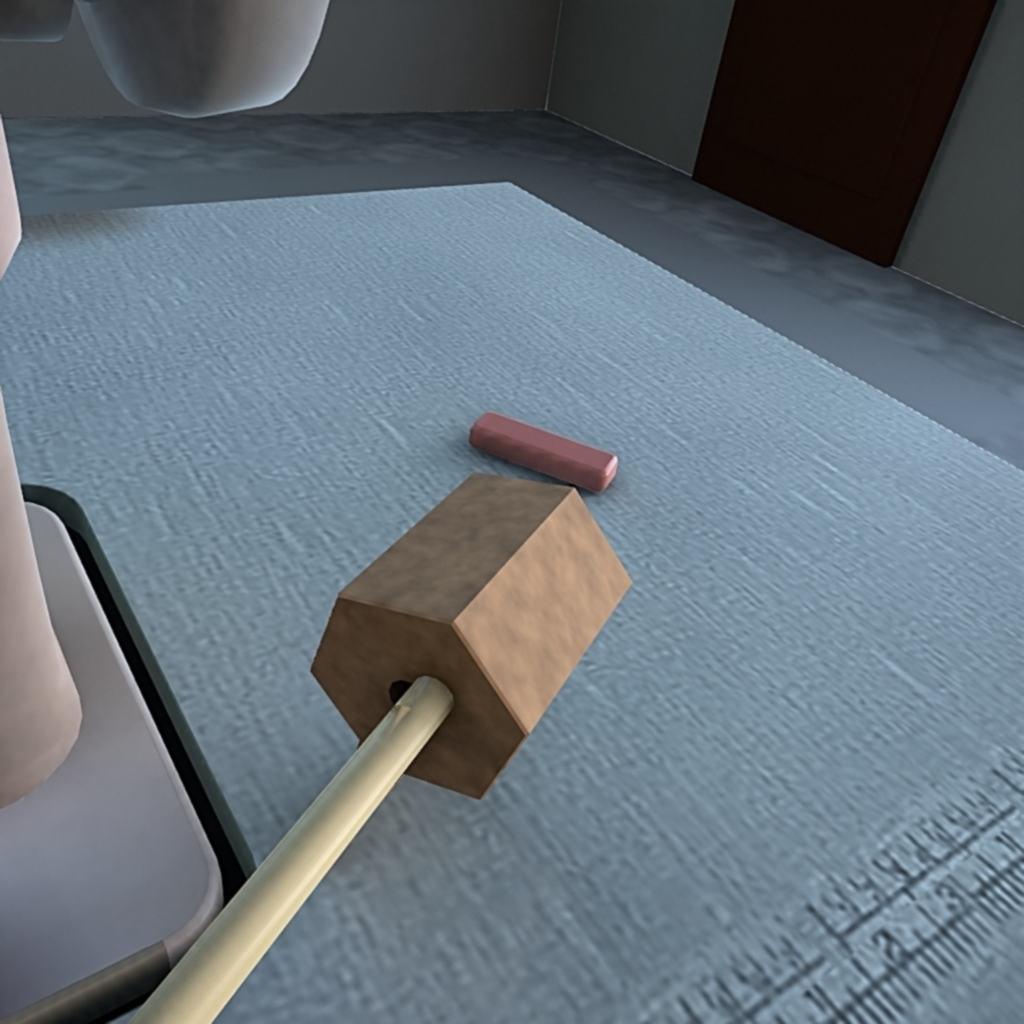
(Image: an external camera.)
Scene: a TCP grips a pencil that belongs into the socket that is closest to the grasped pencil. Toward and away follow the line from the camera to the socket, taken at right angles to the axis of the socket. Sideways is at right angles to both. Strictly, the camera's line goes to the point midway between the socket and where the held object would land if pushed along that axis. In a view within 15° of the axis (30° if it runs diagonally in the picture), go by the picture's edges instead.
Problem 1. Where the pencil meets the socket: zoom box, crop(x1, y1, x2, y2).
crop(350, 620, 560, 830)
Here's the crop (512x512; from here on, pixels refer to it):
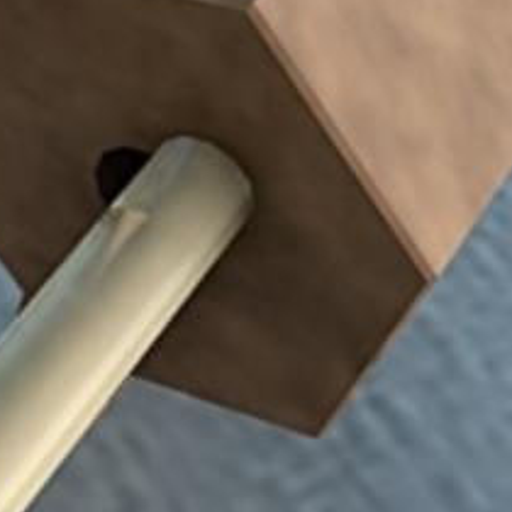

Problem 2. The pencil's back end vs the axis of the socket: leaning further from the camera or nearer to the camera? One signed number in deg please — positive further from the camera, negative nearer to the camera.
1

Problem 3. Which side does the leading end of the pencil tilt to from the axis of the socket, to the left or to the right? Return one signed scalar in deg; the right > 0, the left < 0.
-1

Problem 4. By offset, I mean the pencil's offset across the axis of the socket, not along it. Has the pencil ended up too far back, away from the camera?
No

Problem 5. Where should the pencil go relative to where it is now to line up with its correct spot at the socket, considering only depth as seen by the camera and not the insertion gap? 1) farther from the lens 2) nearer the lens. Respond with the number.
1

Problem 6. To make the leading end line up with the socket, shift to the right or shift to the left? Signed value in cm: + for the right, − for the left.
-0.2

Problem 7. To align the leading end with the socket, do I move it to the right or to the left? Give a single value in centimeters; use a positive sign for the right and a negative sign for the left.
-0.2

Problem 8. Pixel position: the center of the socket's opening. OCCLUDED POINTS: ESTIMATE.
[148, 198]

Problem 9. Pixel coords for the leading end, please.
[205, 181]

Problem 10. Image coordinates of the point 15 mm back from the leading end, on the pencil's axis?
[80, 337]

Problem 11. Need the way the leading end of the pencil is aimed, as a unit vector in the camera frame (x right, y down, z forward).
[0.46, -0.50, 0.74]

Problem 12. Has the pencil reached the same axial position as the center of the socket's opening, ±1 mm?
yes

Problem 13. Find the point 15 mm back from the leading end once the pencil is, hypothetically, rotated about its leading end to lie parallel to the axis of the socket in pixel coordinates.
[77, 332]

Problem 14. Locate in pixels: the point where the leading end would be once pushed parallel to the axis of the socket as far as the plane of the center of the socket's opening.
[209, 176]
